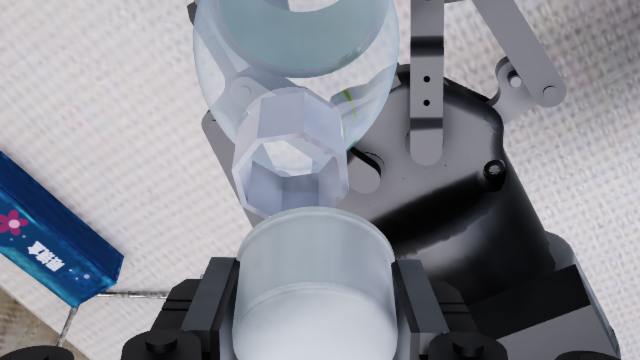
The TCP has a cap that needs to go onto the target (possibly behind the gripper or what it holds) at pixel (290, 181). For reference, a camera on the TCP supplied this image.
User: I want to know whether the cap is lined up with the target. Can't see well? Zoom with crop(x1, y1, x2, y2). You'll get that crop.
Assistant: crop(120, 10, 470, 360)
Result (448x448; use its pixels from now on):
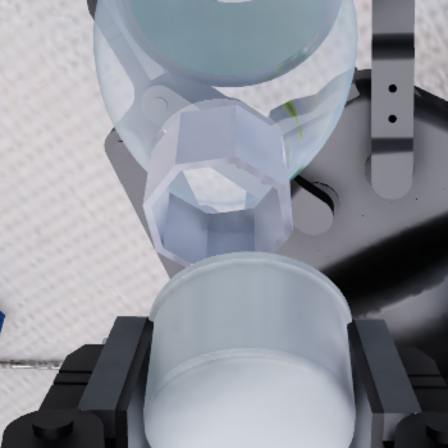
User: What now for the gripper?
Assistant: Move the cap 6 mm to the left and 9 mm nearer to the camera. Then push it straight on.
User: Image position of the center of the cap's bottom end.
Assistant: [250, 328]
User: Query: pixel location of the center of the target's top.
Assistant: [218, 219]
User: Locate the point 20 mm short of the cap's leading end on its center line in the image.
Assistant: [249, 422]
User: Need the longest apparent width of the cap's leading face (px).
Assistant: 203 px
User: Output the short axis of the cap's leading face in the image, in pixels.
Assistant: 146 px
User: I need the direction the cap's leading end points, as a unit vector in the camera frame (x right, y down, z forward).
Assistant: [0.00, -0.61, 0.79]
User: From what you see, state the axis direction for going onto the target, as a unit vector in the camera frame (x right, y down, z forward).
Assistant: [0.00, -0.60, 0.80]
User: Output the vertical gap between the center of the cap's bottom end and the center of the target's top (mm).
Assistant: 18 mm
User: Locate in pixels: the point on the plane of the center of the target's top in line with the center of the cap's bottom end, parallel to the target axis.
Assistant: [250, 259]
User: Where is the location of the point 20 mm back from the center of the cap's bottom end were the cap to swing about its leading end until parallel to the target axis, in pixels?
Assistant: [250, 421]
